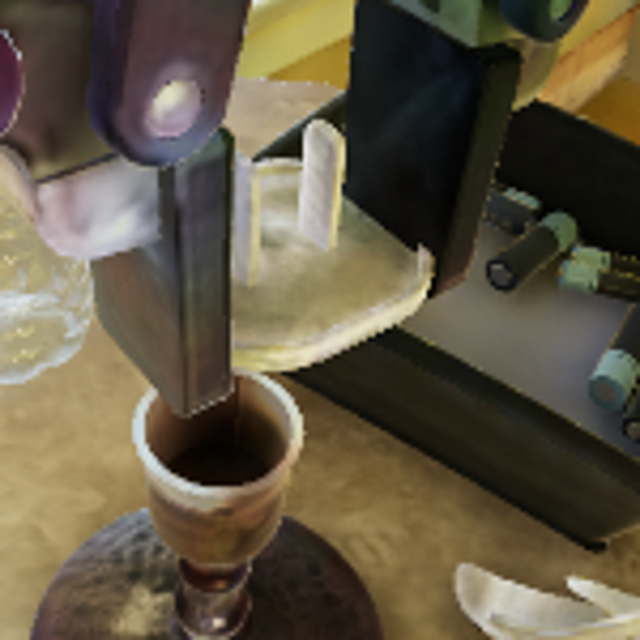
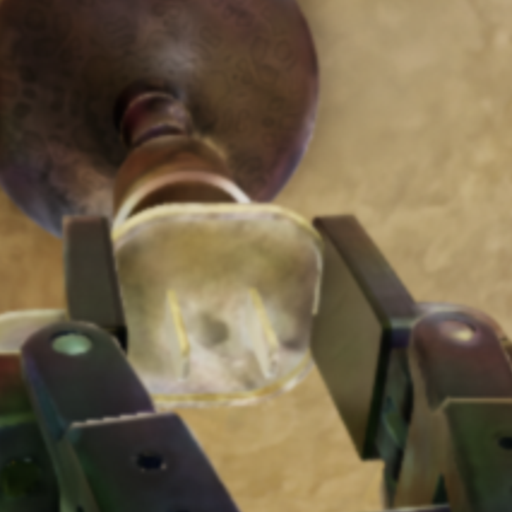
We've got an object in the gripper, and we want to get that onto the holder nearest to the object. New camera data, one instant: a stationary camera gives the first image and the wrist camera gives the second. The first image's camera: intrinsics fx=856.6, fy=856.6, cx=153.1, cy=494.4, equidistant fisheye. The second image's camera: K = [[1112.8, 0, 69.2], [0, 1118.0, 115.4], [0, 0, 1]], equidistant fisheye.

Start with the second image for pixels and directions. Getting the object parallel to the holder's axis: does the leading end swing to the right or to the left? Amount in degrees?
1 degree right
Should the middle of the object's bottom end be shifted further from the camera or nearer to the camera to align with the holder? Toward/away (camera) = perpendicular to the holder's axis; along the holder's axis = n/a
Further
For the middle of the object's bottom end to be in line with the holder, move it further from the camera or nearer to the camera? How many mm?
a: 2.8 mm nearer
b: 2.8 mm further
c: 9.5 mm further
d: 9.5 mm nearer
c
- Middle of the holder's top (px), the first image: [218, 426]
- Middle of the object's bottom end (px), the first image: [277, 262]
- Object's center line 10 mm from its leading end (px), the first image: [281, 201]
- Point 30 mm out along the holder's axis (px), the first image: [223, 295]
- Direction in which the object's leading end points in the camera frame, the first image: [0.05, 0.56, 0.83]
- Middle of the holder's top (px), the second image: [185, 242]
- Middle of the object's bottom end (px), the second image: [209, 303]
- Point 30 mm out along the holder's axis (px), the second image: [206, 318]
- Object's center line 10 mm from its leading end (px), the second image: [219, 335]
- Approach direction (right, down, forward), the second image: [-0.02, -0.32, 0.95]
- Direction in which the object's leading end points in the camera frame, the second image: [-0.04, -0.32, 0.95]
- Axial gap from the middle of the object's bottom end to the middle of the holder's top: 42.2 mm
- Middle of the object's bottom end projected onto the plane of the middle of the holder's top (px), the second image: [179, 197]
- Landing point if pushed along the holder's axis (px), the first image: [258, 458]
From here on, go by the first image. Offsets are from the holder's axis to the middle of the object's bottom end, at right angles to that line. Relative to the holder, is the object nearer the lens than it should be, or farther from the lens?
Nearer
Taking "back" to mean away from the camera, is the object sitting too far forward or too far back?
too far forward
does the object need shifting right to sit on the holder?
no
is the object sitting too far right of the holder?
yes
